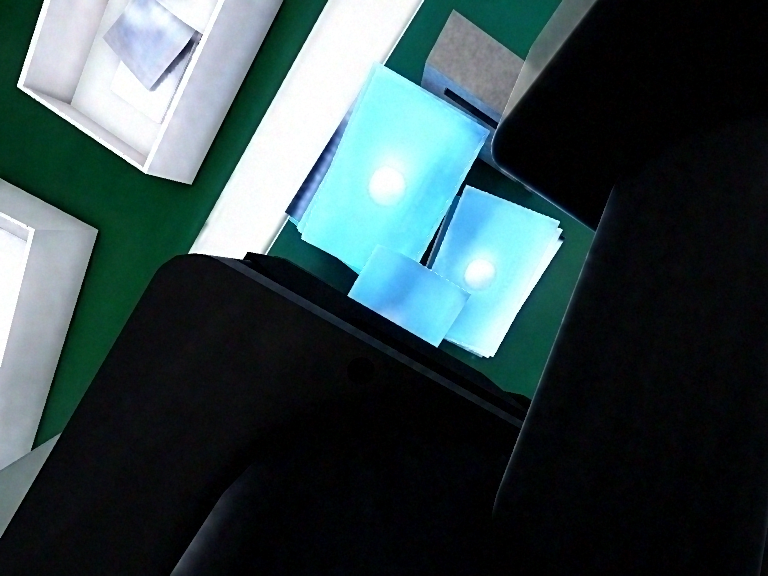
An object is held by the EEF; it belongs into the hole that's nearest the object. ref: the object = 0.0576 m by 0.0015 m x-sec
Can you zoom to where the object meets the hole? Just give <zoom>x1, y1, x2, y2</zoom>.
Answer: <zoom>290, 20, 630, 360</zoom>
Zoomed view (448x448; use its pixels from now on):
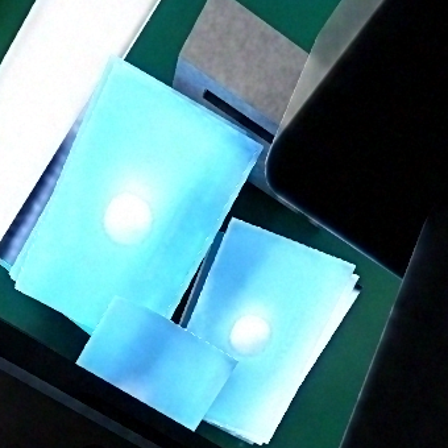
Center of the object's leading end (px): (179, 325)
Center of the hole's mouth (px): (276, 142)
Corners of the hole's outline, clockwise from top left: (205, 88), (349, 187), (340, 191), (201, 96)
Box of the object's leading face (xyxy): [117, 289, 238, 360]
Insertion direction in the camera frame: [0.51, -0.84, -0.20]
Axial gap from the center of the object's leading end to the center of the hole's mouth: 73 mm
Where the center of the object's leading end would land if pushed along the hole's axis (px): (288, 152)
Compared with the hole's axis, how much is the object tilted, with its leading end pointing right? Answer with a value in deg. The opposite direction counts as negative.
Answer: -1
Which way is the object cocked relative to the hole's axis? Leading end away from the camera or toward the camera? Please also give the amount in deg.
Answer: Away, 5°
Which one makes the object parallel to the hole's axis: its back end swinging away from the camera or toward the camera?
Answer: Away
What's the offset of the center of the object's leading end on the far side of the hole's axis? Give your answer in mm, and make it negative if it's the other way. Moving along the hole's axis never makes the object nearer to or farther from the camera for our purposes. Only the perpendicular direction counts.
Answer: 2
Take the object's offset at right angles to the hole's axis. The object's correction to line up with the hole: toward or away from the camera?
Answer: Toward
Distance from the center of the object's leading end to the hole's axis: 6 mm
